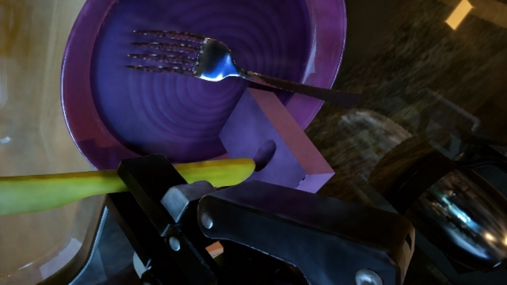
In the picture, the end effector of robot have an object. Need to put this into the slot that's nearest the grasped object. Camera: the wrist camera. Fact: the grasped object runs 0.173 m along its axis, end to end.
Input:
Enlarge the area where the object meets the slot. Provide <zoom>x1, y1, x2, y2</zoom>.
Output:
<zoom>130, 105, 310, 285</zoom>
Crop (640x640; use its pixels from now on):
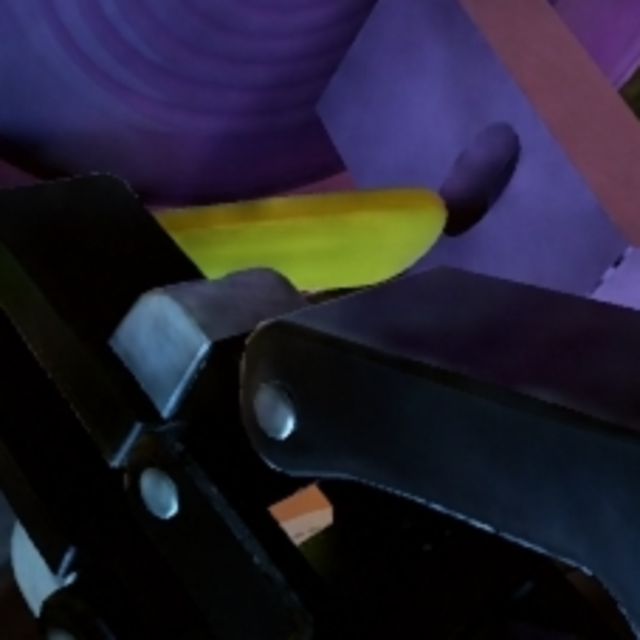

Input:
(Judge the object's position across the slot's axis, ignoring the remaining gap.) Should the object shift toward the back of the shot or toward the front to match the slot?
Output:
Toward the front

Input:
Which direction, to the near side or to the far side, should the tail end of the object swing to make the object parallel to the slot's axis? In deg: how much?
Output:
6° to the far side

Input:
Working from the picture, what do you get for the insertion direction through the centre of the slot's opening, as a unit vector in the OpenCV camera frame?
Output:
[0.75, 0.03, 0.66]

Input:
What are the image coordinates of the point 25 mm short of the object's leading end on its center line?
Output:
[325, 241]

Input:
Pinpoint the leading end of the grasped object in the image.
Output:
[431, 233]

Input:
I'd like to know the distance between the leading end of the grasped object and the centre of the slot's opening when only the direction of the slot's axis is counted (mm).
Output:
10

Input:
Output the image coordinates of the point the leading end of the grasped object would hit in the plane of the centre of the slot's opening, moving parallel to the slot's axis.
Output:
[470, 231]

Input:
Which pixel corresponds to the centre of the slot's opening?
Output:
[475, 180]

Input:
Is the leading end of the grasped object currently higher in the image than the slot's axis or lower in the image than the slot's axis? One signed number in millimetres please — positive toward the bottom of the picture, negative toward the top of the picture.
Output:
10

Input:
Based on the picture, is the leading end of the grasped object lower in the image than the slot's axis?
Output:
Yes

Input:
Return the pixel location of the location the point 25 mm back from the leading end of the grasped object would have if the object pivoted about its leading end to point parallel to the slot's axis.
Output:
[316, 239]

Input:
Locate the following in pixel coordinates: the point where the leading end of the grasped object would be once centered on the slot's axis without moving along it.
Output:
[436, 180]
